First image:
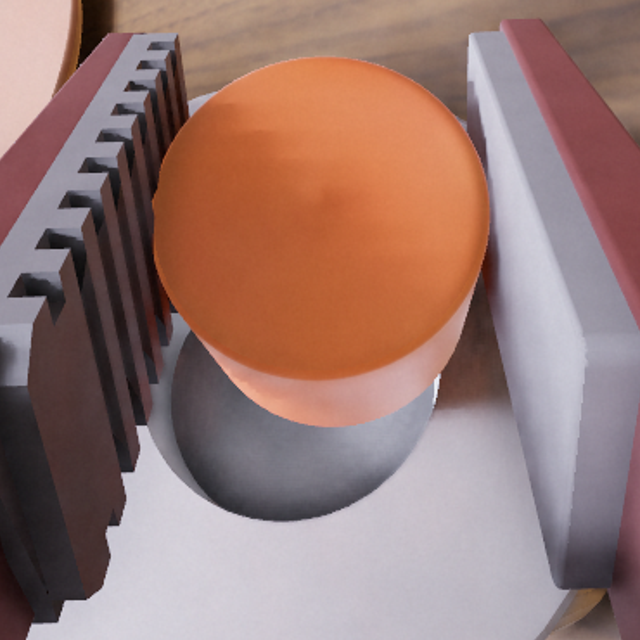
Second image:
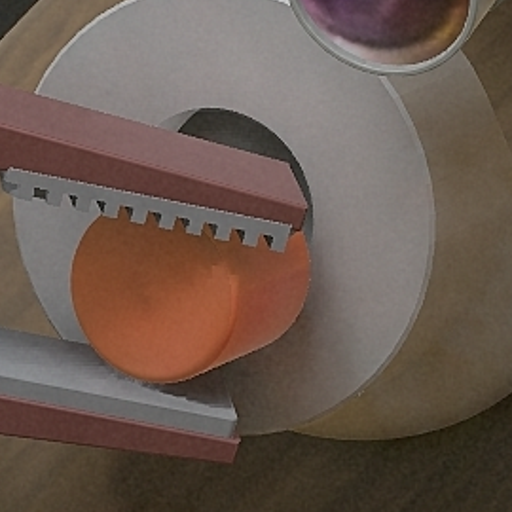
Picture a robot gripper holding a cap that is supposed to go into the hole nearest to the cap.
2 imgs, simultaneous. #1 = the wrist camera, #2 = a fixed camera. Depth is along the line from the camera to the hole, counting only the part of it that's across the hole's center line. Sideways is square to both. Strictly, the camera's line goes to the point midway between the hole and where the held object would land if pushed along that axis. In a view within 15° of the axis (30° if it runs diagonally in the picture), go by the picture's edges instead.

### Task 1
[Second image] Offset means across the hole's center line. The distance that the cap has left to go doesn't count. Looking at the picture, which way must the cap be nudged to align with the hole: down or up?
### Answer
Up
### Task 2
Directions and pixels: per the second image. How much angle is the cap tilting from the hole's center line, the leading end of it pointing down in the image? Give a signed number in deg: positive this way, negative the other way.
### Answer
2
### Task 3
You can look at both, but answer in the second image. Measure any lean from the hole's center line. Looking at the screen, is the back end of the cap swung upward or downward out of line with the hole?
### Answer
upward
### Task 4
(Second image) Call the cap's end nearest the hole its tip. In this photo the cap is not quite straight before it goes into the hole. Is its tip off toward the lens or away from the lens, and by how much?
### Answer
Toward the lens, 3°
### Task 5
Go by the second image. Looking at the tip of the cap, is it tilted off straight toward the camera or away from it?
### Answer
Toward
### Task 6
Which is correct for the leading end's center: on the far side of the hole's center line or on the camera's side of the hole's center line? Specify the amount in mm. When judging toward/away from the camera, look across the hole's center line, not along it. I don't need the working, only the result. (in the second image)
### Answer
Camera's side, 0.5 mm
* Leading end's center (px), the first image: [334, 285]
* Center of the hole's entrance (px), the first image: [289, 352]
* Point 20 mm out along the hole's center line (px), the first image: [264, 290]
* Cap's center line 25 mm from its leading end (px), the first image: [318, 195]
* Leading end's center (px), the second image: [226, 261]
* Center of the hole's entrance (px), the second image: [215, 212]
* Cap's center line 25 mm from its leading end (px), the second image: [148, 293]
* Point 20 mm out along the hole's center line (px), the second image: [159, 236]
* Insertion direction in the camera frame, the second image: [0.43, -0.17, 0.88]
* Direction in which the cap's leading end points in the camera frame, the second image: [0.48, -0.16, 0.86]
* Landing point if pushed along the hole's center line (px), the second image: [238, 256]
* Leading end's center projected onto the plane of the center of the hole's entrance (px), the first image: [336, 299]
